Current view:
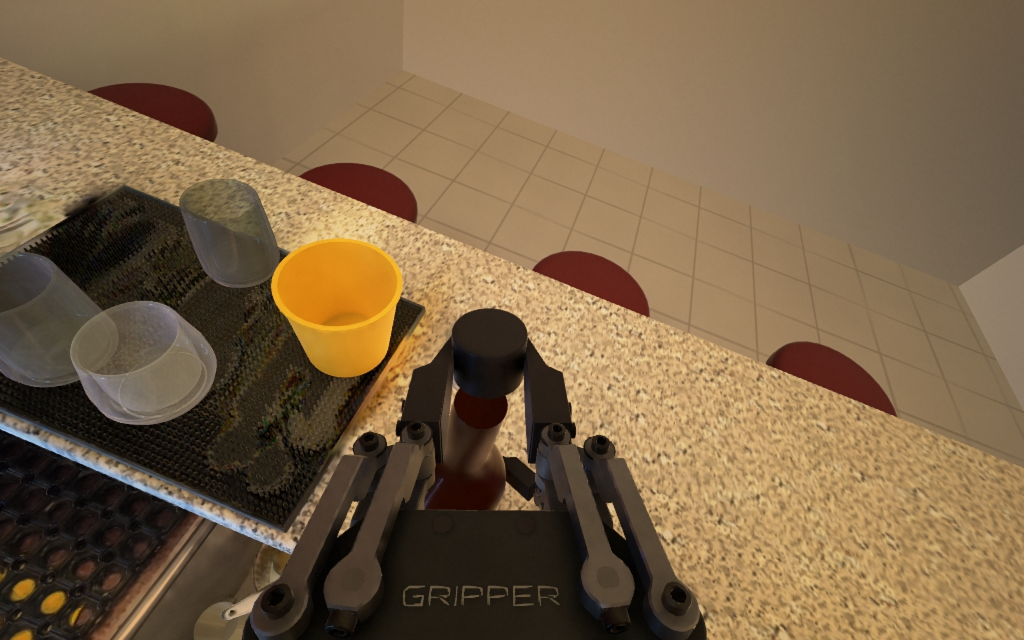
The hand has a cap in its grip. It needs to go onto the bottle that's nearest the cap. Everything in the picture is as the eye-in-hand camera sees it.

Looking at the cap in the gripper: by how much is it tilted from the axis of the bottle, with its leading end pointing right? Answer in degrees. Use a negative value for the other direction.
12

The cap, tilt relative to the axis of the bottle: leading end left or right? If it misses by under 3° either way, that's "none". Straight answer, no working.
right

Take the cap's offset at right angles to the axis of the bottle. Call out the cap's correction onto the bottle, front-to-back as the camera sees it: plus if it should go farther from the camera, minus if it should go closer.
+4.4 mm

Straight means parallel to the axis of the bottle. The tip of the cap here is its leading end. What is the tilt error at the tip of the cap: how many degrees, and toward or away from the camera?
11° toward the camera

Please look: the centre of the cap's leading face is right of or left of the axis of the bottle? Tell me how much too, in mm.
1.8 mm left

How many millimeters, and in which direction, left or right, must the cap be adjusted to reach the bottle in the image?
1.8 mm, right
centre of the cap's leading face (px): (488, 371)
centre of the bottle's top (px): (481, 402)
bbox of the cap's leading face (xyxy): [453, 347, 523, 398]
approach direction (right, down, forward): [-0.22, 0.60, 0.77]
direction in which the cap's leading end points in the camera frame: [-0.06, 0.78, 0.62]
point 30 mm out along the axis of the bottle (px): (492, 373)
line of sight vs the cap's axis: 44°
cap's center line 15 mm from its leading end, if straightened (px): (494, 353)
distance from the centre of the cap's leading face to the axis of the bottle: 4.7 mm
